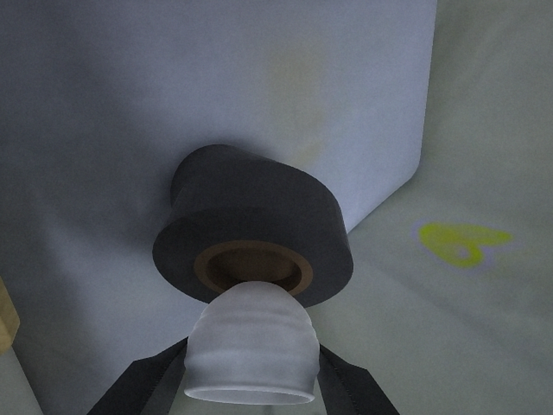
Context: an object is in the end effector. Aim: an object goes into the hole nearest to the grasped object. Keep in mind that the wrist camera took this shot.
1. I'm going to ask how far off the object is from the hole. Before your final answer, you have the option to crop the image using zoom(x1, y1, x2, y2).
zoom(130, 170, 370, 410)
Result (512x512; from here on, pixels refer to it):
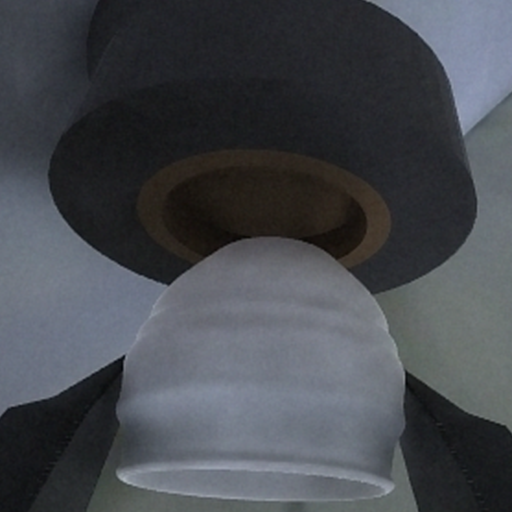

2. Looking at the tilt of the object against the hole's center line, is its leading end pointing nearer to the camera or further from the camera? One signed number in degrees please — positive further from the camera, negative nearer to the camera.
0

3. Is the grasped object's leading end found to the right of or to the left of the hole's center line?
right

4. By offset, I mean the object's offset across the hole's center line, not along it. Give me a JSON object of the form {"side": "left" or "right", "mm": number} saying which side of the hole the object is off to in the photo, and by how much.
{"side": "right", "mm": 3.8}
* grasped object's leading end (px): (275, 263)
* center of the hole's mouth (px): (264, 225)
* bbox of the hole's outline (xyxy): [161, 166, 367, 270]
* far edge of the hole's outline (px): (261, 270)
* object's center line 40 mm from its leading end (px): (259, 456)
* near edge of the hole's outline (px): (269, 166)
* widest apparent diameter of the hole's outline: 206 px
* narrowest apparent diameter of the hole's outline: 104 px
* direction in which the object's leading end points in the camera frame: [0.03, -0.71, 0.71]
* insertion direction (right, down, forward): [0.03, -0.70, 0.71]
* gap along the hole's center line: 10.0 mm
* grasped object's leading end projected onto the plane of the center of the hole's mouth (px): (278, 228)
